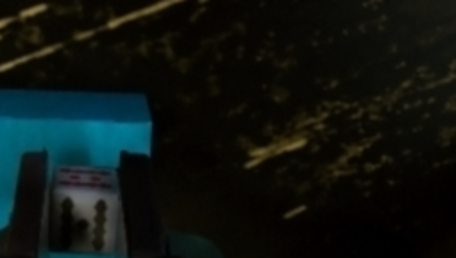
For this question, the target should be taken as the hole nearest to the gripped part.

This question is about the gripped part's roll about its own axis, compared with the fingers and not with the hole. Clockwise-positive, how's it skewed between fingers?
+3°
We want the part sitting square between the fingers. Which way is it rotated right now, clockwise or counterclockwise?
Right now it's rotated clockwise, by 3°.
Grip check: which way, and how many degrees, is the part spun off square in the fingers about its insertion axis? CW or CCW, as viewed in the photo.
CW 3°
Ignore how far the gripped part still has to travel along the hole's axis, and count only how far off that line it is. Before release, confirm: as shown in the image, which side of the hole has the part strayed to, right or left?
Left
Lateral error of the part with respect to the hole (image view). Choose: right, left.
Left
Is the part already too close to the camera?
Yes
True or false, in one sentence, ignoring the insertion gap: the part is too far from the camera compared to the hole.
False, it is not too far from the camera.
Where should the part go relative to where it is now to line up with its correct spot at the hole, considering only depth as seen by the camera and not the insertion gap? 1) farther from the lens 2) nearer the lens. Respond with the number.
1
